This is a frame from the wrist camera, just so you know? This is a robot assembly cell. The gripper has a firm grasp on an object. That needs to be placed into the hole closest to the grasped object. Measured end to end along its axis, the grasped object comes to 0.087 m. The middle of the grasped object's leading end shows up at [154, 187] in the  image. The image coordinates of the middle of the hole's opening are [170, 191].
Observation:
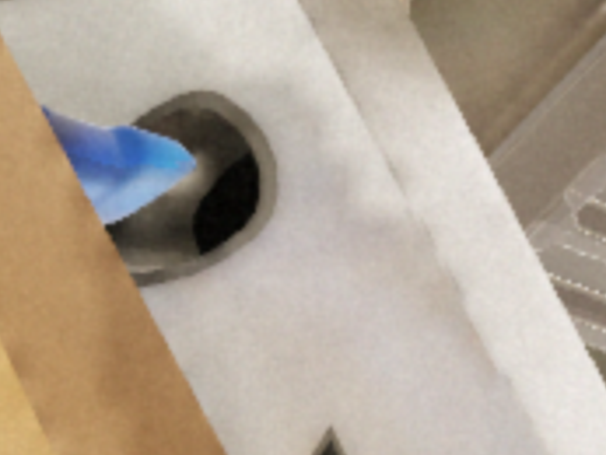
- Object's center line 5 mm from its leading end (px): [115, 179]
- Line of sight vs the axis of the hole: 20 deg
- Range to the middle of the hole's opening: 12.0 cm
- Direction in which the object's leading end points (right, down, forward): [0.60, 0.22, 0.77]
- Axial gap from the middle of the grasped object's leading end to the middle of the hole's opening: 1.9 mm
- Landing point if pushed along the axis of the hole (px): [164, 188]

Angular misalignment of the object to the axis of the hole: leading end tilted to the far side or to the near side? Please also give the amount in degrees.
11 deg to the near side

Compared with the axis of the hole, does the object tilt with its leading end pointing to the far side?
No

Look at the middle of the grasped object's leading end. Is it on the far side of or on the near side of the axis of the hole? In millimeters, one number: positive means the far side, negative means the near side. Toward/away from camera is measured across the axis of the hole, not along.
0.5

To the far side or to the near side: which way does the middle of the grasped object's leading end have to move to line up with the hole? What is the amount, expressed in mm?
0.5 mm to the near side

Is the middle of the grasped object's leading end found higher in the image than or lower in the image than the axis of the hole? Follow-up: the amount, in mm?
0.1 mm higher
